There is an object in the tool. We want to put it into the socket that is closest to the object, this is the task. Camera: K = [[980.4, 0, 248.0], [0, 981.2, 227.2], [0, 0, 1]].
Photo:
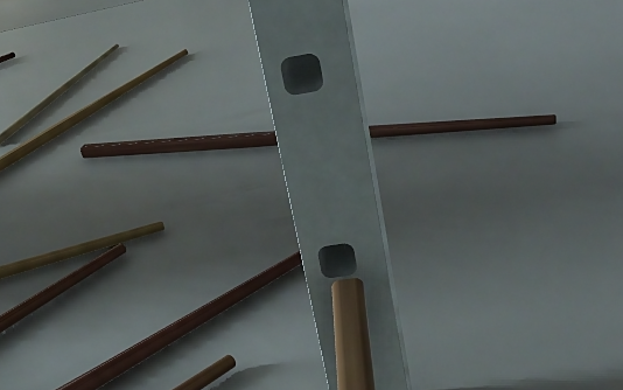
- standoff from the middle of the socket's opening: 5.9 mm
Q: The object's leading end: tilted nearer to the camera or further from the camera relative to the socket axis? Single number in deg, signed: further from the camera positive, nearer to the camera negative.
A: -4
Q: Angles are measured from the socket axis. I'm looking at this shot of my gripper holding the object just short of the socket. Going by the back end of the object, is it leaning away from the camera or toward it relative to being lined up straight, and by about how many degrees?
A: Away from the camera, 4°
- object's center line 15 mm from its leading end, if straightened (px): (349, 326)
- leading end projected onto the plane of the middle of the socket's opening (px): (348, 277)
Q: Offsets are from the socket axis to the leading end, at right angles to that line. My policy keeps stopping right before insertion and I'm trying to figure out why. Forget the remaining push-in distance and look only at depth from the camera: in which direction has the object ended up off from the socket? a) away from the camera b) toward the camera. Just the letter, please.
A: a
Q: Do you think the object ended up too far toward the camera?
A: No
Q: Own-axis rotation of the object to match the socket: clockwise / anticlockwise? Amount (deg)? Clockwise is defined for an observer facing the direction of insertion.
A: 2° anticlockwise
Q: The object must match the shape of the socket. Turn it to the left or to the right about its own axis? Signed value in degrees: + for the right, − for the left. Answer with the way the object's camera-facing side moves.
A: -2
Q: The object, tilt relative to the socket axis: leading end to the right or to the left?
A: left
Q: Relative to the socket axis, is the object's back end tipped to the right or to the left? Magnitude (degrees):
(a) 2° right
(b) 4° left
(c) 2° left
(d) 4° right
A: a
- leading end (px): (348, 290)
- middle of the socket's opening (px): (337, 260)
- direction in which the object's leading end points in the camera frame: [0.04, -0.49, 0.87]
